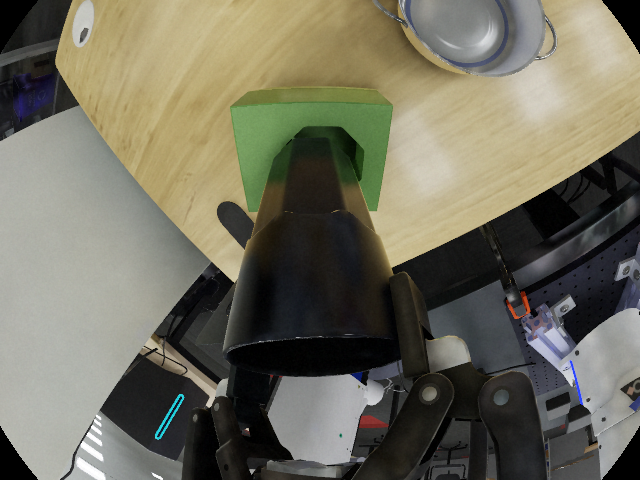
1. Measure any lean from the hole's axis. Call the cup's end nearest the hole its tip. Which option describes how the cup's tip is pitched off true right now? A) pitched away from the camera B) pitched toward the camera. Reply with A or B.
B
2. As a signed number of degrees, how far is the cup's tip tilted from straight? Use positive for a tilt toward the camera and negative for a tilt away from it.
+7°
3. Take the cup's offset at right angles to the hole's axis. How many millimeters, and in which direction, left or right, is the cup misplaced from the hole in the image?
7.9 mm, left
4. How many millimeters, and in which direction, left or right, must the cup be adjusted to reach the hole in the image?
7.9 mm, right
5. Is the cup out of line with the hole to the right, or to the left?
left
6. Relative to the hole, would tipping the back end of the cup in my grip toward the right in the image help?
No
